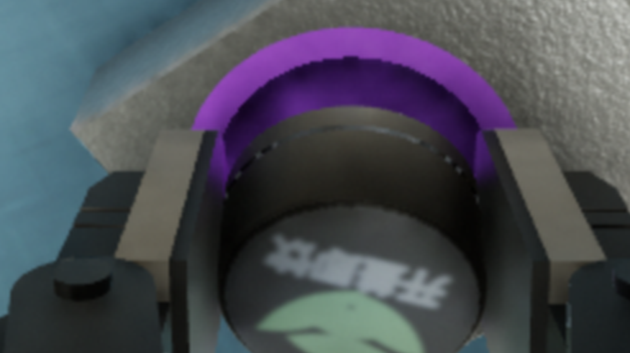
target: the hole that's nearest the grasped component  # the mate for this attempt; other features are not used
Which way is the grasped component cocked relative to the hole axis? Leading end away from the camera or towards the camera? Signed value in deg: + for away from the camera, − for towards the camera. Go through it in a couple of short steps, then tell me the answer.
Leading end at (351, 204)
10 mm back along its center line: (351, 266)
If it were straight, that would be at (349, 255)
The difference has a component of 12.6 px away from the camera
At about 7.53 px/mm, that's 12.6 / 7.53 = 1.7 mm
Its tail end leans asin(1.7 / 10) = 10° that way, so its leading end points towards the camera
Answer: -10
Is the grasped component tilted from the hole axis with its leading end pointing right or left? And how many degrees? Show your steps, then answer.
Leading end at (351, 204)
10 mm back along its center line: (351, 266)
If it were straight, that would be at (349, 255)
The difference has a component of 1.7 px right
At about 9.01 px/mm, that's 1.7 / 9.01 = 0.2 mm
Its tail end leans asin(0.2 / 10) = 1° that way, so its leading end points left
Answer: Left, 1°
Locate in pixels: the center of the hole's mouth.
(353, 181)
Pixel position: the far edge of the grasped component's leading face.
(348, 295)
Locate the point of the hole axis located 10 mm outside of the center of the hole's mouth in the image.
(352, 228)
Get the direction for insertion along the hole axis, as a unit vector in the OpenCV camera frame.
[0.08, -0.36, 0.93]
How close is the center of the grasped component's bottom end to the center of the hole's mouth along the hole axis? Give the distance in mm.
5.1 mm
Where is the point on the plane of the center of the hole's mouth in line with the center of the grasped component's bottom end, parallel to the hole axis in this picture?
(352, 181)
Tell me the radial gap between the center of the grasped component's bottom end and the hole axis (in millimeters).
0.2 mm
